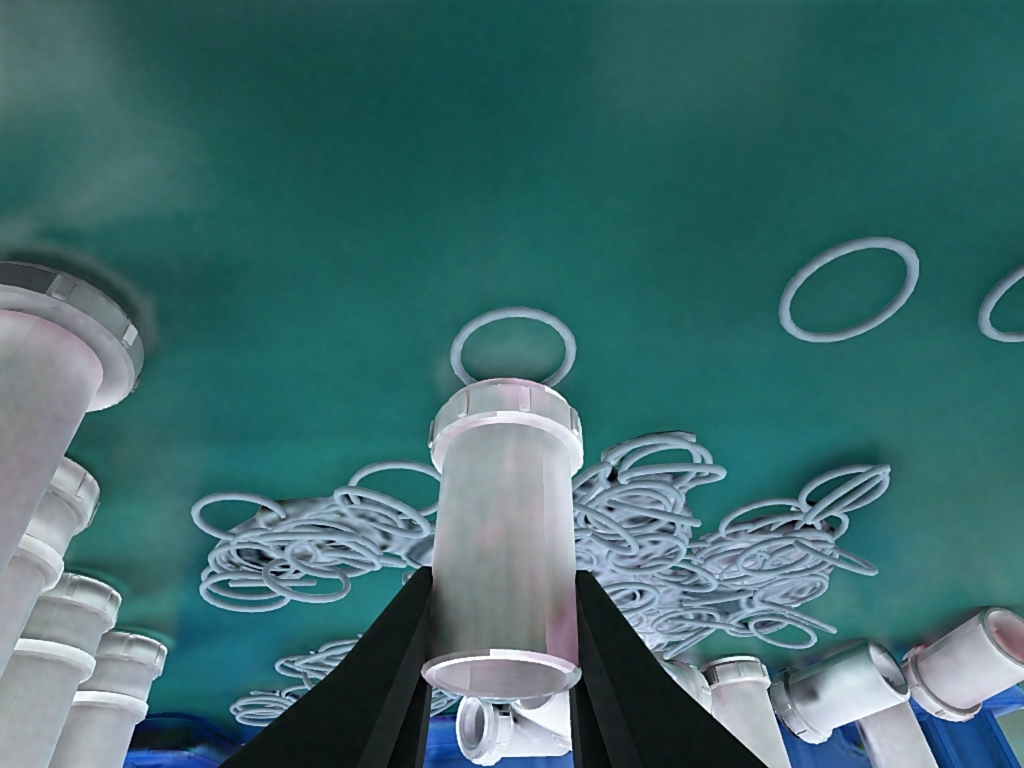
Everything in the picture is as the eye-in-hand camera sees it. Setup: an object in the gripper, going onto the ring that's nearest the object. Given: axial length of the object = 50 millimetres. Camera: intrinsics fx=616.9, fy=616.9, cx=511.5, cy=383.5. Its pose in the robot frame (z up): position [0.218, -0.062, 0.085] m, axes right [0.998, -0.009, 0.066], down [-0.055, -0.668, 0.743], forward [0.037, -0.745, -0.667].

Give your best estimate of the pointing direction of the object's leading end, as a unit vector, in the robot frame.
[0.08, 0.02, -1.00]

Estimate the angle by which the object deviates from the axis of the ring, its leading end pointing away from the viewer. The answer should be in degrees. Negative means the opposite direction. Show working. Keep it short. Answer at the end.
Leading end at (507, 417)
50 mm back along its center line: (501, 677)
If it were straight, that would be at (528, 673)
The difference has a component of 2.2 px away from the viewer
At about 2.07 px/mm, that's 2.2 / 2.07 = 1.1 mm
Its rear end leans asin(1.1 / 50) = 1° that way, so its leading end points toward the viewer
Final answer: -1

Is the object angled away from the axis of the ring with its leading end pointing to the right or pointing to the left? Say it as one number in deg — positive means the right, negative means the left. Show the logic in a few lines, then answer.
Leading end at (507, 417)
50 mm back along its center line: (501, 677)
If it were straight, that would be at (528, 673)
The difference has a component of 27.6 px to the left
At about 6.54 px/mm, that's 27.6 / 6.54 = 4.2 mm
Its rear end leans asin(4.2 / 50) = 5° that way, so its leading end points to the right
Final answer: 5

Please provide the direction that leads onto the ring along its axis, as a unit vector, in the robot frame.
[0.00, 0.00, -1.00]

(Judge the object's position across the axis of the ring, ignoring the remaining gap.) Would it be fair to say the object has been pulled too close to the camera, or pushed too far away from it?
pushed

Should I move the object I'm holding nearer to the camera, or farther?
I should move it nearer.

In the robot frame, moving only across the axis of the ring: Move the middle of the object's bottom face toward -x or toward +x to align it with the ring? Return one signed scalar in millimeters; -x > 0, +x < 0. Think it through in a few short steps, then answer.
Move to the right ≈ 2.1 mm, along [1.00, 0.05, 0.00]
Move away from the viewer ≈ -14.4 mm, along [0.05, -1.00, 0.00]
x: 2.1 × 1.0 + -14.4 × 0.05 = 1.4 mm
Final answer: -1.4

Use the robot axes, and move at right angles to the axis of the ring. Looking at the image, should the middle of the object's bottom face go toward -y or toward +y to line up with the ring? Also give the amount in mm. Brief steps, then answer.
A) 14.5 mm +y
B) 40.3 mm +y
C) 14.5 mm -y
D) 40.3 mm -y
Move to the right ≈ 2.1 mm, along [1.00, 0.05, 0.00]
Move away from the viewer ≈ -14.4 mm, along [0.05, -1.00, 0.00]
y: 2.1 × 0.05 + -14.4 × -1.0 = 14.5 mm
Final answer: A

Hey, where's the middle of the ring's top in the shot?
(513, 358)

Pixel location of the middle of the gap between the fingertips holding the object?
(503, 595)

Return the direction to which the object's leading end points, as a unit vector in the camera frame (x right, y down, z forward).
[0.02, -0.76, 0.65]

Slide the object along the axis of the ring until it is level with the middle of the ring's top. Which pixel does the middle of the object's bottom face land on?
(507, 407)
